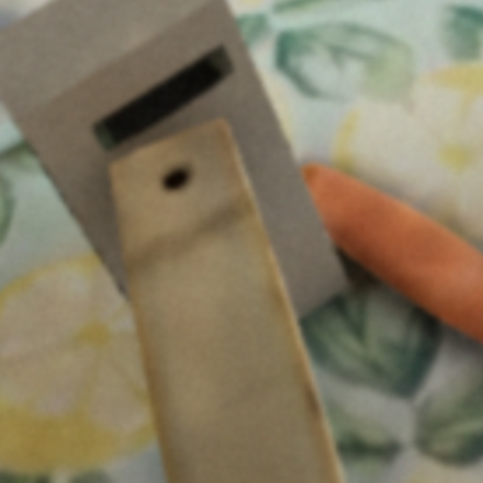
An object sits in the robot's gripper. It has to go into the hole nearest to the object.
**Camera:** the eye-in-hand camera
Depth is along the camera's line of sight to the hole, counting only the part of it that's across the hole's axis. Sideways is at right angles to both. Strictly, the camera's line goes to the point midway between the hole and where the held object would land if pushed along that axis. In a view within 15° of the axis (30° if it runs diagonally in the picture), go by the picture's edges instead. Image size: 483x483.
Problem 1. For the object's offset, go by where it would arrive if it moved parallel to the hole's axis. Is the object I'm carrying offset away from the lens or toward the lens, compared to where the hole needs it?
It's offset away from the lens.
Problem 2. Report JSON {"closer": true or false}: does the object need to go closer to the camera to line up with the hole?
{"closer": true}
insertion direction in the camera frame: [-0.40, -0.41, 0.82]
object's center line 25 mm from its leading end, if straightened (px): [220, 215]
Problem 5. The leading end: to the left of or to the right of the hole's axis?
left
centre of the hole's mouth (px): [165, 99]
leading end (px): [167, 146]
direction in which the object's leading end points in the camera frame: [-0.18, -0.55, 0.81]
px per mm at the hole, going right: 4.7
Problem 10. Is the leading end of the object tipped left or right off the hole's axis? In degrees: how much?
15° right
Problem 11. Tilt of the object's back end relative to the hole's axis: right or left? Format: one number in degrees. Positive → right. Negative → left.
-15
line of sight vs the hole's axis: 39°
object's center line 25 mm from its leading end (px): [191, 233]
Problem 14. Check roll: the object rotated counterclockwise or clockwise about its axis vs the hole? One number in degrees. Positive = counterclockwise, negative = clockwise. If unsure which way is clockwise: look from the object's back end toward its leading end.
+1
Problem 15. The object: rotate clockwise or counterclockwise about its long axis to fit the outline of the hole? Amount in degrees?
1° clockwise
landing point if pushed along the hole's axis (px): [156, 131]
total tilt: 15°
